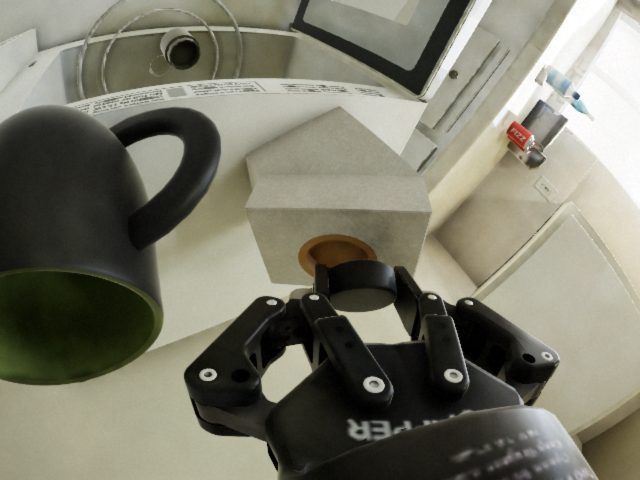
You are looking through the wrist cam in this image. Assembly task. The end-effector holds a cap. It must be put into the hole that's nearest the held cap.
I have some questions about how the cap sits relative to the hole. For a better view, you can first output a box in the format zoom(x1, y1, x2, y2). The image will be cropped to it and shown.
zoom(270, 190, 480, 400)
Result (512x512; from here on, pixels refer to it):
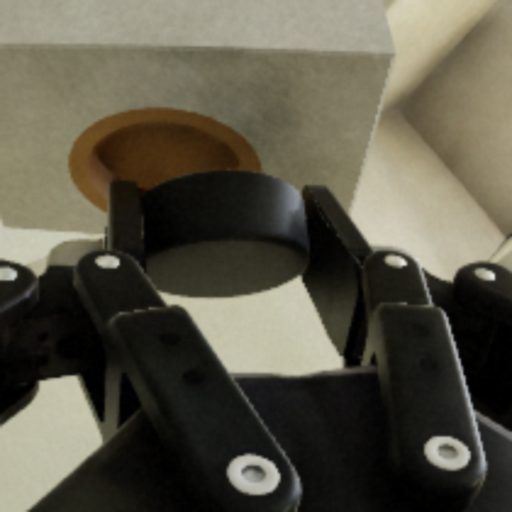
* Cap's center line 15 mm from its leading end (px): (220, 264)
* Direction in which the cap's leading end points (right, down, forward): [0.02, -0.84, 0.55]
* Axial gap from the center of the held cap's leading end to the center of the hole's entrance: 18 mm
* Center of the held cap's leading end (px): (217, 208)
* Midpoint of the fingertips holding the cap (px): (215, 223)
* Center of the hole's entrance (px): (164, 175)
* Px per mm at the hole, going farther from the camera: 2.2

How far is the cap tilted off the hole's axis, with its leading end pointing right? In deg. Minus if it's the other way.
-5

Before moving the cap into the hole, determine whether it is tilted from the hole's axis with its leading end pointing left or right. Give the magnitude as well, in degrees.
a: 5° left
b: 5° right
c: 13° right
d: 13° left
a
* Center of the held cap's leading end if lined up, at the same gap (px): (159, 227)
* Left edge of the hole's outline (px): (87, 169)

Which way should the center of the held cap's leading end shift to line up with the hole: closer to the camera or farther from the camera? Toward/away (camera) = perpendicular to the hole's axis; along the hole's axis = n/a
Farther
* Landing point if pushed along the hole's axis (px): (219, 154)

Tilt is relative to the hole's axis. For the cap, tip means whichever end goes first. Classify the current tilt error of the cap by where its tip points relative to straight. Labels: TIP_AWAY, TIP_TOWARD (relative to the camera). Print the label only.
TIP_TOWARD

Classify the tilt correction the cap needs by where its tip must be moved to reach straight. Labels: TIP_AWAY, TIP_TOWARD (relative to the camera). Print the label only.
TIP_AWAY
